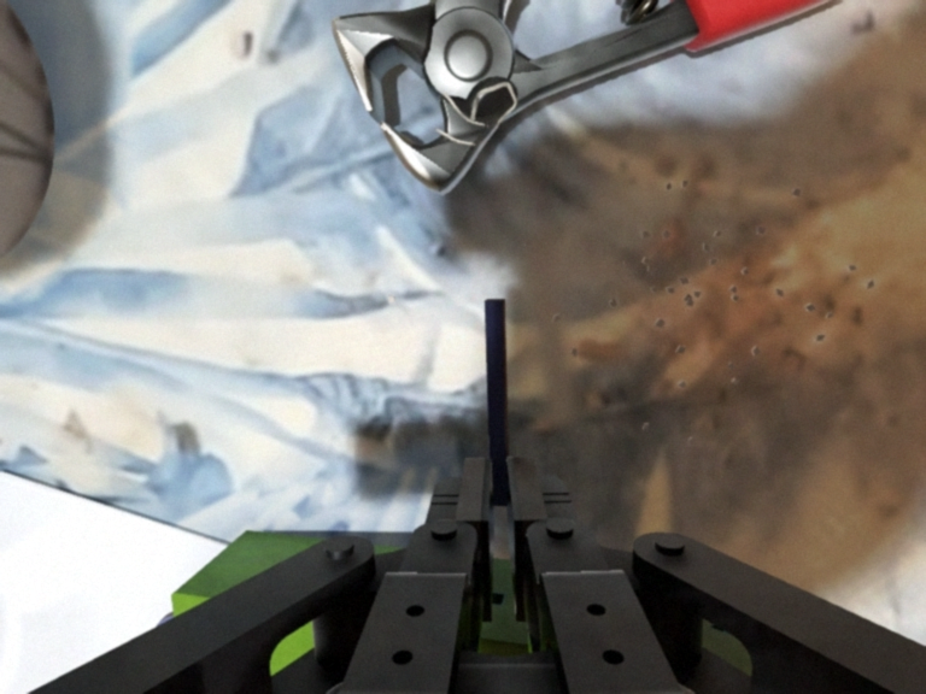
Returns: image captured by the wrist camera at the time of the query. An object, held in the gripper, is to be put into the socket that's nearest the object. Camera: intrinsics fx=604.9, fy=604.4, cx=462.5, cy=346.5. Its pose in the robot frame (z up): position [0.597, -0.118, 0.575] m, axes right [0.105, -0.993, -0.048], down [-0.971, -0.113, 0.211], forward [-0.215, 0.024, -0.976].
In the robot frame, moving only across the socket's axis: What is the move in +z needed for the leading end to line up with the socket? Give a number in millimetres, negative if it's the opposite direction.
2.6

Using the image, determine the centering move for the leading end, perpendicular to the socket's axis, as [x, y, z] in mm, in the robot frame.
[-0.3, 2.1, 2.6]

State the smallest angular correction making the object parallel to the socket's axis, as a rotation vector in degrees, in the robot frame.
[0, -1, -1]

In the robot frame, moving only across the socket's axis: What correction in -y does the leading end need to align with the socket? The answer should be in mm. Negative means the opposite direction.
-2.1

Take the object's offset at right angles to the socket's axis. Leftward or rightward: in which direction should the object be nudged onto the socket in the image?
Leftward

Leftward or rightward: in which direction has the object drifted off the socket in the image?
Rightward

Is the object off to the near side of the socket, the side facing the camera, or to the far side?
far

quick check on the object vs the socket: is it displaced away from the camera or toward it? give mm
away from the camera, 2.6 mm

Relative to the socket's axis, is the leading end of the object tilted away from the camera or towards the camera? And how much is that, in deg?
towards, 1 deg

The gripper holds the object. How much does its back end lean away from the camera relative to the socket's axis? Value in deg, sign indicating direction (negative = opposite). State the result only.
1
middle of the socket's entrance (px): (493, 598)
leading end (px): (499, 503)
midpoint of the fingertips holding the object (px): (499, 505)
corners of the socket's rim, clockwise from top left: (485, 591), (504, 594), (501, 604), (481, 602)
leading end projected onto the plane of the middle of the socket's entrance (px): (501, 592)
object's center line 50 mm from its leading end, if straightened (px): (497, 308)
